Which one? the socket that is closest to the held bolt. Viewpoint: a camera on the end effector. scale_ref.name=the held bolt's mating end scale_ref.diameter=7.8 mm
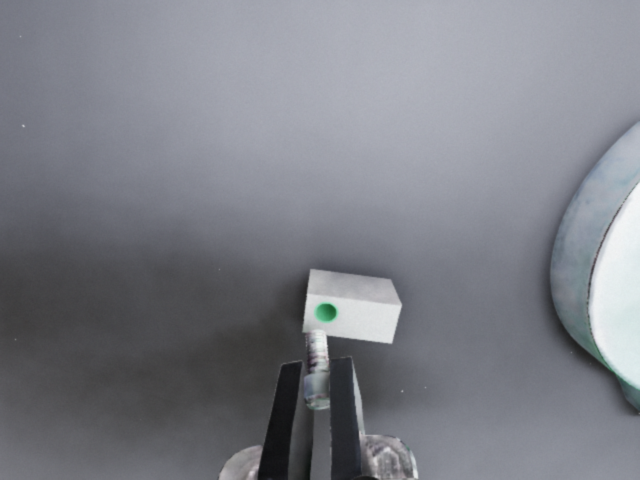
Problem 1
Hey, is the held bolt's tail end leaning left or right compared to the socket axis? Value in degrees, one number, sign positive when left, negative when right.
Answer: -7
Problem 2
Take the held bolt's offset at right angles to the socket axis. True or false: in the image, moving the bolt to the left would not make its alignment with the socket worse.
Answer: False
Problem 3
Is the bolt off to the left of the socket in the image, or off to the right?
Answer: It's off to the left.
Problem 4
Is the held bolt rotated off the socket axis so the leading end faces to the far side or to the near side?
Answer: Near side
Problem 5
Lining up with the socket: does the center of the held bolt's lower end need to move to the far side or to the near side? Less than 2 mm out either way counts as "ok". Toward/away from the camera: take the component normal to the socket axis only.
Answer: Near side
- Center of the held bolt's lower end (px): [315, 334]
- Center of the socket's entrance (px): [326, 312]
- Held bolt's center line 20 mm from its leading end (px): [320, 390]
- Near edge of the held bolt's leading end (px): [316, 329]
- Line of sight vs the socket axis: 33 degrees
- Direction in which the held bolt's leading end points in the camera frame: [-0.08, -0.69, 0.72]
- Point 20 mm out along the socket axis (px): [325, 345]
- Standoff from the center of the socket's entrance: 10 mm
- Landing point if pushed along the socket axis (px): [316, 319]
